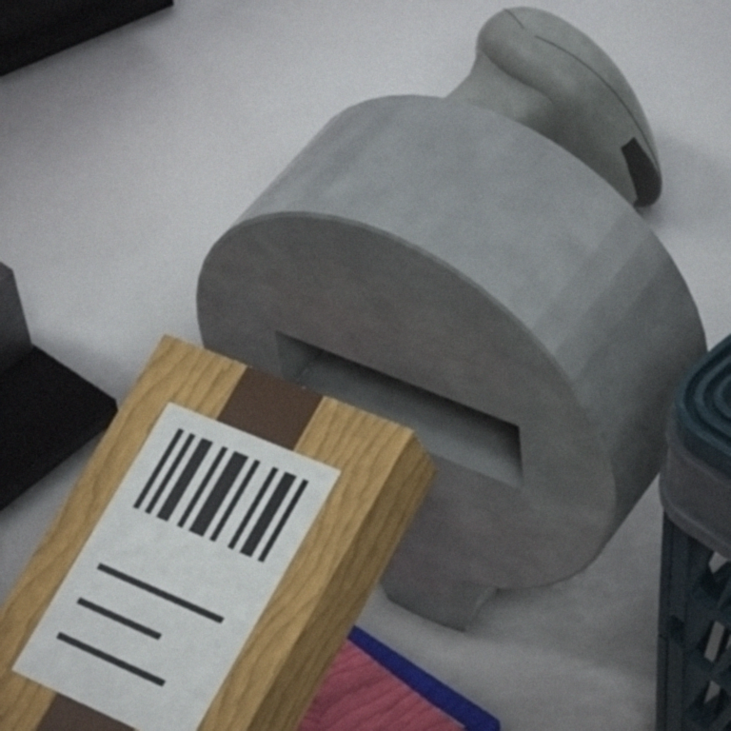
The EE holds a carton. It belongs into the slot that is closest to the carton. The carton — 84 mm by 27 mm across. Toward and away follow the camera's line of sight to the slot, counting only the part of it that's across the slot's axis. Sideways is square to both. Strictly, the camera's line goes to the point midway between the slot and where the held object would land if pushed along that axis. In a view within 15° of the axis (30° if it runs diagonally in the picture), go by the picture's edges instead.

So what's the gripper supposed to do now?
Swing the carton's rear end 10° left and 16° towards the camera, pivoting on its leading end. Move the carton 23.1 mm right and 20.6 mm away from the camera. Then slide it straight in.
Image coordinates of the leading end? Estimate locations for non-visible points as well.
(300, 401)
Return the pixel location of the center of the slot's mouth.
(398, 409)
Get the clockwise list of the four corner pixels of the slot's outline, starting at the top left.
(274, 329), (518, 426), (524, 490), (285, 393)
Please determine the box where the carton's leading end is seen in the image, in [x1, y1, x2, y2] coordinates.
[164, 332, 438, 471]
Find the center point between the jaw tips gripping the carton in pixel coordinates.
(127, 724)
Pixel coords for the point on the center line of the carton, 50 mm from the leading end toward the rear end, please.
(213, 552)
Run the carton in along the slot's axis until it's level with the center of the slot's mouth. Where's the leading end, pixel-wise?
(362, 328)
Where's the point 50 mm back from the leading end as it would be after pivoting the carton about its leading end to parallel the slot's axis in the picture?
(198, 520)
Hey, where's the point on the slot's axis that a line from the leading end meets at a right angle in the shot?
(337, 482)
